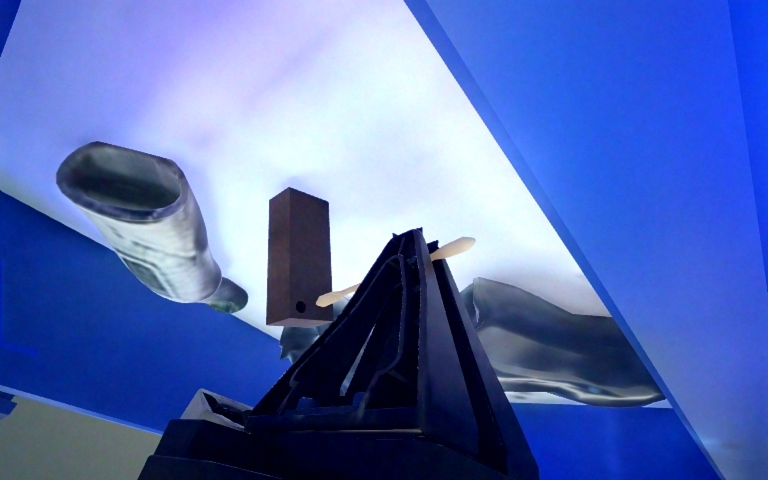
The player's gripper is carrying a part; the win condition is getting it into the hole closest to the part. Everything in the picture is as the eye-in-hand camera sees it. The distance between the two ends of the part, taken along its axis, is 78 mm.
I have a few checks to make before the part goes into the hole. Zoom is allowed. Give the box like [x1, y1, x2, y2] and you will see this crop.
[280, 250, 380, 350]
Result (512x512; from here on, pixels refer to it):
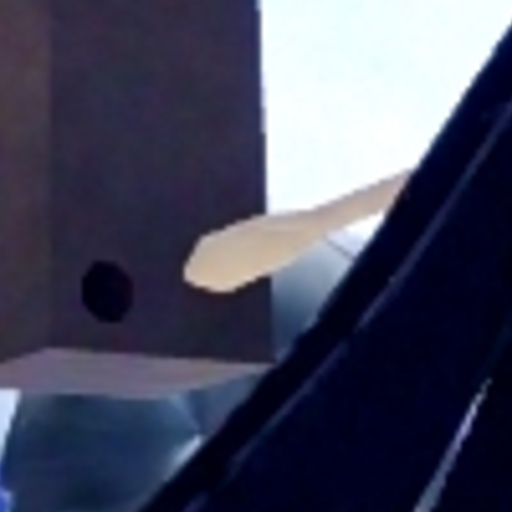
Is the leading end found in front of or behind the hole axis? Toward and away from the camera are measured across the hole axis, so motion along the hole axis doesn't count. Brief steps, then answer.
Leading end at [190, 273], hole at [107, 292]
Gap along the axis ≈ 14.1 mm
Pushed straight in, it lands at [91, 305]
Its miss has a component of 18.8 px toward the viewer
Scale that way ≈ 9.02 px/mm
Offset = 18.8 / 9.02 = 2.1 mm
Answer: In front
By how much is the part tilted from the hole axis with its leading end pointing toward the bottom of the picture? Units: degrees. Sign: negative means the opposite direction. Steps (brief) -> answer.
Leading end at [190, 273]
20 mm back along its center line: [352, 208]
If it were straight, that would be at [350, 221]
The difference has a component of 12.3 px toward the top of the picture
At about 12.62 px/mm, that's 12.3 / 12.62 = 1.0 mm
Its rear end leans asin(1.0 / 20) = 3° that way, so its leading end points toward the bottom of the picture
Answer: 3
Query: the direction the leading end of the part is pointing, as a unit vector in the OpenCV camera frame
[-0.75, 0.36, 0.56]
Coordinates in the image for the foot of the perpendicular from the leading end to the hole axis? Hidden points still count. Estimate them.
[206, 259]
